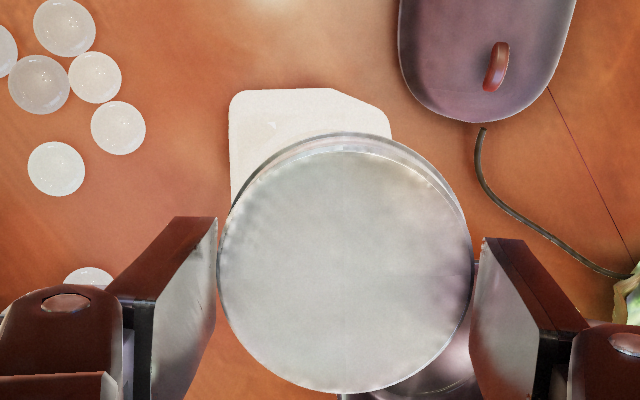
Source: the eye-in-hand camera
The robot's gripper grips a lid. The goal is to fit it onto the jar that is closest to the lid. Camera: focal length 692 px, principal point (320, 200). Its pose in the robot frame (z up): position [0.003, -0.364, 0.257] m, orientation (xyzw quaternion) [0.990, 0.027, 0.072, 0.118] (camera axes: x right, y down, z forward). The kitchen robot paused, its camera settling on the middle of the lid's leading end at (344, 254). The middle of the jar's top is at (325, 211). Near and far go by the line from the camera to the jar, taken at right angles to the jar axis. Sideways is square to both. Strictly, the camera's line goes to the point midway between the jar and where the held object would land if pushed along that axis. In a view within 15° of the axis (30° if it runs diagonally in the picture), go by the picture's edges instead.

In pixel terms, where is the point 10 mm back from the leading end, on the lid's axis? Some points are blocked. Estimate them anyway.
(344, 273)
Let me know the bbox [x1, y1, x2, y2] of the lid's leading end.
[223, 130, 467, 367]
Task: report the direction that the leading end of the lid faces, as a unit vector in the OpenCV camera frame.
[0.04, -0.24, 0.97]
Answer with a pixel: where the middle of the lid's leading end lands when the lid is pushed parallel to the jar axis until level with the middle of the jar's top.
(317, 204)
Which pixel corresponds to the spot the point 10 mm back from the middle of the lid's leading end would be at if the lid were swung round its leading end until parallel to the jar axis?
(355, 273)
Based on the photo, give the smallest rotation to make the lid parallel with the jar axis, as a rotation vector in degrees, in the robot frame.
[-1, 10, 0]
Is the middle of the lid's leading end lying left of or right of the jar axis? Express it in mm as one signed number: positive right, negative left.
-0.8
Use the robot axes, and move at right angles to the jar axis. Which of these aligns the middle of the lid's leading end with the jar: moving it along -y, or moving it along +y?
-y
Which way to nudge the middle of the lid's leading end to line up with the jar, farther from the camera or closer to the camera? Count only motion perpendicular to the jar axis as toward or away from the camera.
Farther
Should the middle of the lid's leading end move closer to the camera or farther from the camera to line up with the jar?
Farther
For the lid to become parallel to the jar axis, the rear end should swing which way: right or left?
Right
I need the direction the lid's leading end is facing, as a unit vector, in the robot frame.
[0.17, 0.01, -0.99]
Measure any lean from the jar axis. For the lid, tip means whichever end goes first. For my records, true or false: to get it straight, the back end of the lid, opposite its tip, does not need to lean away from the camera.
False
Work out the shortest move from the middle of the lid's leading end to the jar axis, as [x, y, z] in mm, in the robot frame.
[2.0, -1.7, 0.0]
